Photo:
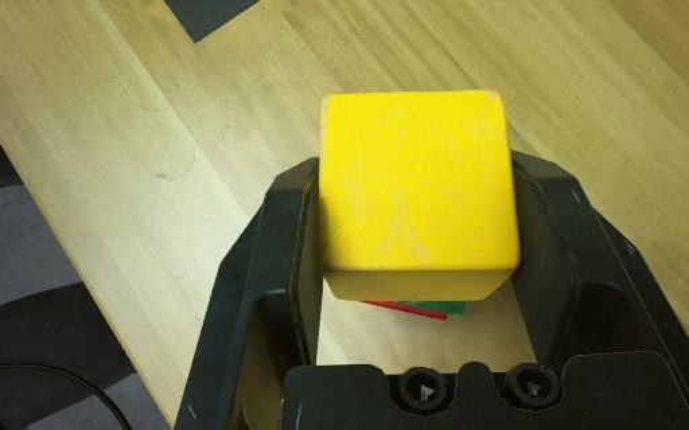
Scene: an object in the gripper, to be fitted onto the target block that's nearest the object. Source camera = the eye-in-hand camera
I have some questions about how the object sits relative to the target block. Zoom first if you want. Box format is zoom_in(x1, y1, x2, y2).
zoom_in(290, 110, 580, 400)
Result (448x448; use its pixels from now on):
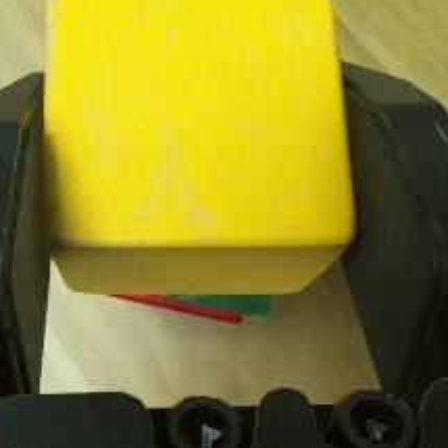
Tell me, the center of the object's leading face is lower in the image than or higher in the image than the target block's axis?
Higher
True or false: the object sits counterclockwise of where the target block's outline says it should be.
True.
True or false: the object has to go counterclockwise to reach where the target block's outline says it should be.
False.
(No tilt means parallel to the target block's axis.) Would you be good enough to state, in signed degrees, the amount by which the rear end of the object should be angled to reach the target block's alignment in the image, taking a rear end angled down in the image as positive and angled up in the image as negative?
+9°
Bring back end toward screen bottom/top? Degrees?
Toward screen bottom, 9°
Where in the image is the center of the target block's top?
(196, 210)
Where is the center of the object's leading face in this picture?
(178, 184)
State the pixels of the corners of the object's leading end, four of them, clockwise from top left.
(69, 86), (282, 81), (300, 294), (67, 296)
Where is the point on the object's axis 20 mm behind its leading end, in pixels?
(184, 148)
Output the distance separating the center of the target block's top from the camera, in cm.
17.9 cm
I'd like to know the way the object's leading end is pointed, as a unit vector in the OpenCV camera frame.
[0.07, 0.32, 0.95]
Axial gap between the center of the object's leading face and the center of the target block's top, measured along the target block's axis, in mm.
Unclear from nearly end-on: roughly 30 to 48 mm. A side view would help.
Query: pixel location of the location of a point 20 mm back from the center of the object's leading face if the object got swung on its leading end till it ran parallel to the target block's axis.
(182, 167)
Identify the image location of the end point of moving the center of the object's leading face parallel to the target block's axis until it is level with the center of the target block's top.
(174, 206)
